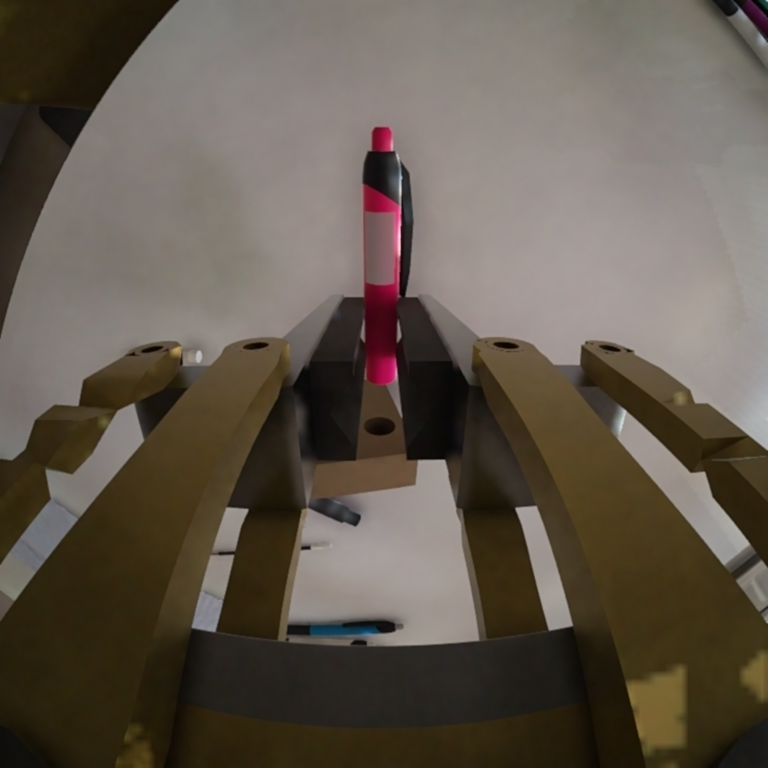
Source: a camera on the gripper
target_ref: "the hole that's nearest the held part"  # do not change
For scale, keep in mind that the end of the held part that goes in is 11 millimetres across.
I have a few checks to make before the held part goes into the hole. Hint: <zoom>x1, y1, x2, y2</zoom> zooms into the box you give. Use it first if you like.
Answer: <zoom>300, 250, 510, 460</zoom>
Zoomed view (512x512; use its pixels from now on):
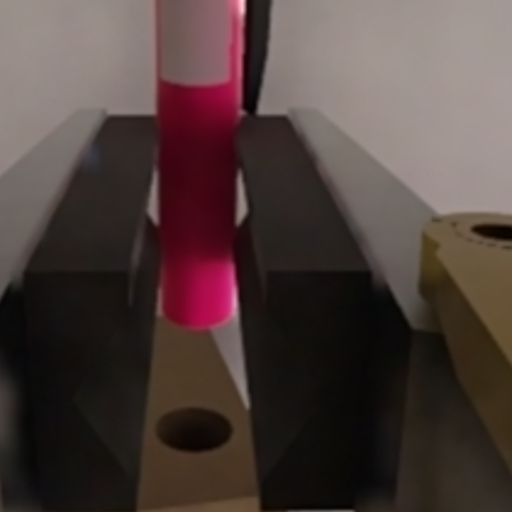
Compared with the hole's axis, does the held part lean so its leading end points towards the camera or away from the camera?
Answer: Away
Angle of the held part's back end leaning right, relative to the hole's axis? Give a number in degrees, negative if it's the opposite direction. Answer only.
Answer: -0.8
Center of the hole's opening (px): (193, 429)
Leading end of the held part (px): (197, 306)
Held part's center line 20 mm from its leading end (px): (197, 185)
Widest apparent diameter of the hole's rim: 78 px
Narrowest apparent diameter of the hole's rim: 45 px
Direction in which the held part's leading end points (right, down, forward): [-0.01, 0.81, 0.59]
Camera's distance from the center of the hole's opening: 15.3 cm
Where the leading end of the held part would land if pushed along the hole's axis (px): (194, 430)
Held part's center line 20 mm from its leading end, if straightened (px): (199, 178)
